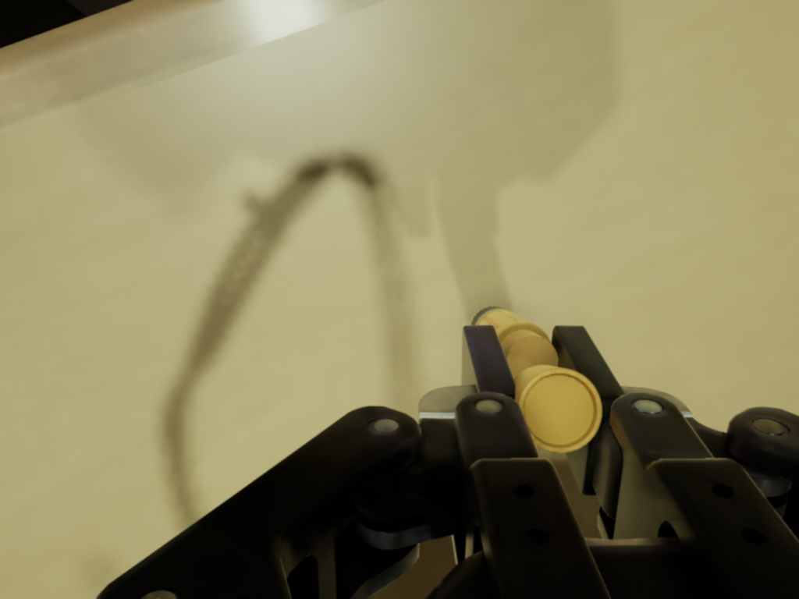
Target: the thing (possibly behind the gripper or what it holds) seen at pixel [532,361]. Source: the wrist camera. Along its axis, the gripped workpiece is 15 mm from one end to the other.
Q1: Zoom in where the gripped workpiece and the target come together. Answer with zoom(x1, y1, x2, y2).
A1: zoom(450, 320, 610, 480)
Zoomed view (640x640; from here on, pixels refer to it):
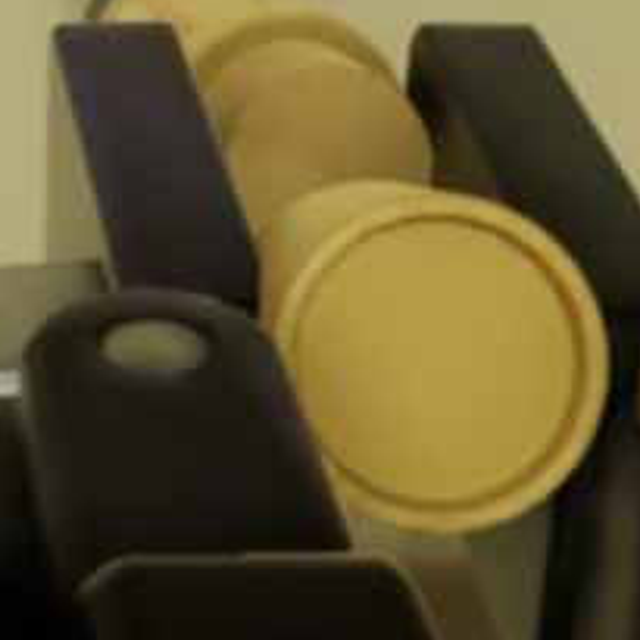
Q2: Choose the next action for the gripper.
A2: Tilt the gripped workpiece's back end 7.0° down in the image, pivoting on its leading end. Shift the gripped workpiece 1.0 mm right and 5.8 mm up in the image. Then push it straight on.
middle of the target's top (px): (329, 167)
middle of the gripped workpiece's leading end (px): (371, 333)
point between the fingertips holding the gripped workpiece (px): (279, 177)
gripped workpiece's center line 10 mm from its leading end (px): (415, 352)
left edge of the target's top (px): (225, 167)
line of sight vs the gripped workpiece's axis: 12.7°
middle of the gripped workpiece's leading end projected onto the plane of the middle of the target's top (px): (310, 268)
